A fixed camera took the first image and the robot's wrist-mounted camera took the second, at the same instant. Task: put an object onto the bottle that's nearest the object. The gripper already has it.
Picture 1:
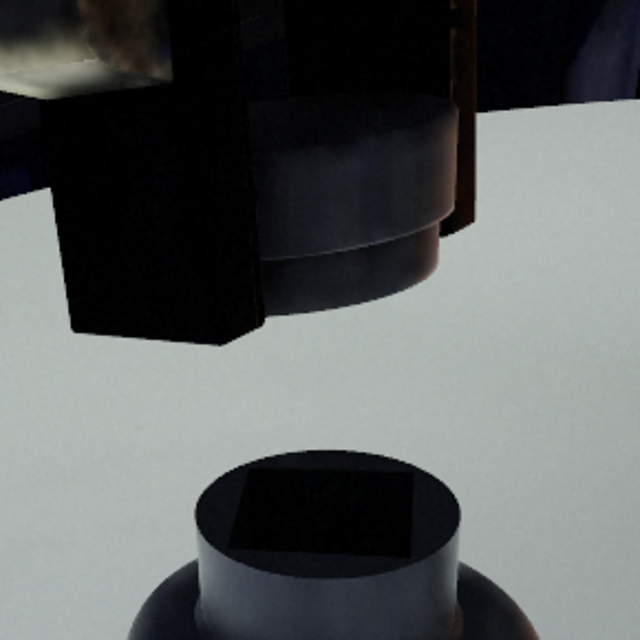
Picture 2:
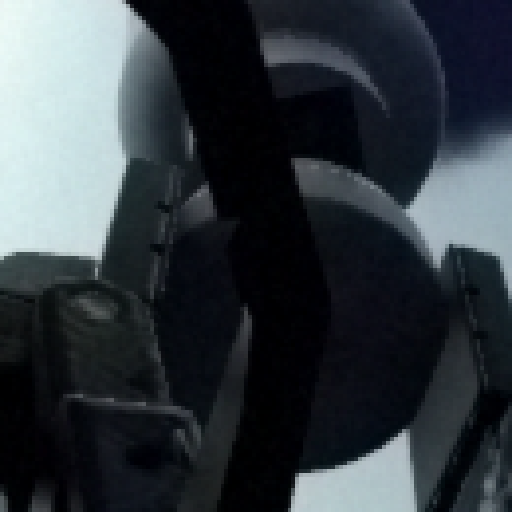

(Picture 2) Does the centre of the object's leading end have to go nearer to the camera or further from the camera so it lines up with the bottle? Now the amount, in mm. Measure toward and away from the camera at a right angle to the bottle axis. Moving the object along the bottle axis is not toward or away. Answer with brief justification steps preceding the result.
Picture 2: leading end at (289, 284), bottle at (295, 162)
Picture 1: leading end at (272, 270), bottle at (322, 508)
Let g be the gap along the axis, d the offset away from picture 2's camera, and s the offset to the right in picture 2
s ≈ -4.4 mm
In picture 2 it looks 15.7 mm out along the axis: 0.35 g + 0.94 d + 0.03 s = 15.7
In picture 1 it looks 28.4 mm out along the axis: 0.86 g + 0.04 d - 0.51 s = 28.4
Solving: g = 30.2 mm, d = 5.6 mm
=> Nearer, 5.6 mm

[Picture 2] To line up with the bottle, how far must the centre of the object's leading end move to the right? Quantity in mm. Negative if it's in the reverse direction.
+4.4

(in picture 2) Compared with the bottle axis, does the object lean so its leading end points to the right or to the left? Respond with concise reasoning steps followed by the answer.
Leading end at (289, 284)
10 mm back along its center line: (291, 318)
If it were straight, that would be at (295, 316)
The difference has a component of 4.7 px to the left
At about 7.81 px/mm, that's 4.7 / 7.81 = 0.6 mm
Its rear end leans asin(0.6 / 10) = 3° that way, so its leading end points to the right
=> Right
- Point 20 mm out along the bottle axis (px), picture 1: (321, 362)
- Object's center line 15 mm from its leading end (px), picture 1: (268, 140)
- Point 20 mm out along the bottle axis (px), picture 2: (306, 210)
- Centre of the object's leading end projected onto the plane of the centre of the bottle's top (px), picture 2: (274, 203)
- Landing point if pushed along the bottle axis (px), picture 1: (279, 489)
